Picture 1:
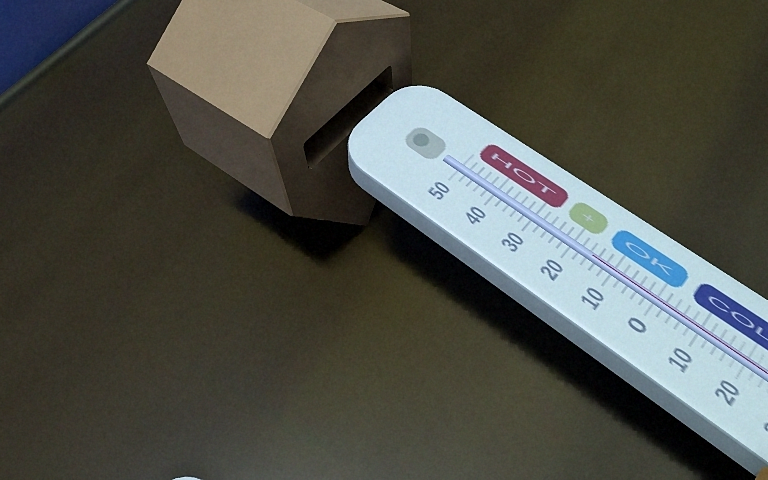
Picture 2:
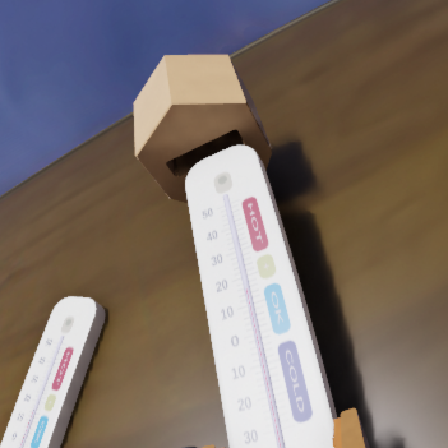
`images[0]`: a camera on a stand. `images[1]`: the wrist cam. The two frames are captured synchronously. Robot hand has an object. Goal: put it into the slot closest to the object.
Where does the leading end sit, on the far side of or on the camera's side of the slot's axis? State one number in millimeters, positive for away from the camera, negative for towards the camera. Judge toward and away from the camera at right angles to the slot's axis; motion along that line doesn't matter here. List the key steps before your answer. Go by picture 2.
Picture 2: leading end at (220, 158), slot at (205, 154)
Picture 1: leading end at (373, 119), slot at (350, 116)
Let g be the gap along the axis, d the offset away from picture 2's camera, and s the offset to the right in picture 2
s ≈ 5.2 mm
In picture 2 it looks 3.0 mm out along the axis: 0.63 g + 0.77 d - 0.02 s = 3.0
In picture 1 it looks -2.2 mm across the axis (down is positive): 0.76 d - 0.65 s = -2.2
Solving: g = 3.0 mm, d = 1.6 mm
So: 1.6

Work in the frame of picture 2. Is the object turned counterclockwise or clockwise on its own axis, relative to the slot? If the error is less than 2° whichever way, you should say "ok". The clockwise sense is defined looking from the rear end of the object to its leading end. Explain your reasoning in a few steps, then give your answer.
Across its leading end, its midline runs from (196, 169) to (244, 147)
Matched to the slot, that would run from (196, 169) to (244, 147)
So it's rolled about 0°
So: ok

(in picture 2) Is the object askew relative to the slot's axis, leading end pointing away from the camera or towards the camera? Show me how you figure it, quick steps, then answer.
If it were straight, the object would be seen about 40° from end-on
It's seen about 47° from end-on
Its rear end leans 47 - 40 = 7° away from the camera, so its leading end points towards the camera
So: towards

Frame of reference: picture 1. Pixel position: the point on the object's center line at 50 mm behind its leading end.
(543, 235)

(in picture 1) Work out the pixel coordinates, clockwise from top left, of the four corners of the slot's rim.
(302, 144), (391, 63), (393, 92), (309, 171)

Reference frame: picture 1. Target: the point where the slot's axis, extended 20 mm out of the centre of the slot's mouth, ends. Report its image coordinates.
(417, 154)

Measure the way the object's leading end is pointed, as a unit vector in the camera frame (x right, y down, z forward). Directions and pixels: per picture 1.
[-0.76, -0.57, 0.30]

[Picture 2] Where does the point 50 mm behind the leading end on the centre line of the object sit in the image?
(246, 265)

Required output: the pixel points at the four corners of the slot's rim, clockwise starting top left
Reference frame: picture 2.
(164, 162), (236, 128), (246, 145), (176, 178)

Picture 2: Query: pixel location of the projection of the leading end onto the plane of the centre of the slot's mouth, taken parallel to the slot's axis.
(218, 154)

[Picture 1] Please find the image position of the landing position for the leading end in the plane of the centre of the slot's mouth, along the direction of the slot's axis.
(364, 114)

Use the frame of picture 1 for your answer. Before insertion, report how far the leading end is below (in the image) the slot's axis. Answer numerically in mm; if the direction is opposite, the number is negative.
-2.1

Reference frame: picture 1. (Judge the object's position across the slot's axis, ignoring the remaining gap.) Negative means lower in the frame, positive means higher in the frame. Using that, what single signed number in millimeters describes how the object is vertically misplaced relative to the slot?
+2.1 mm
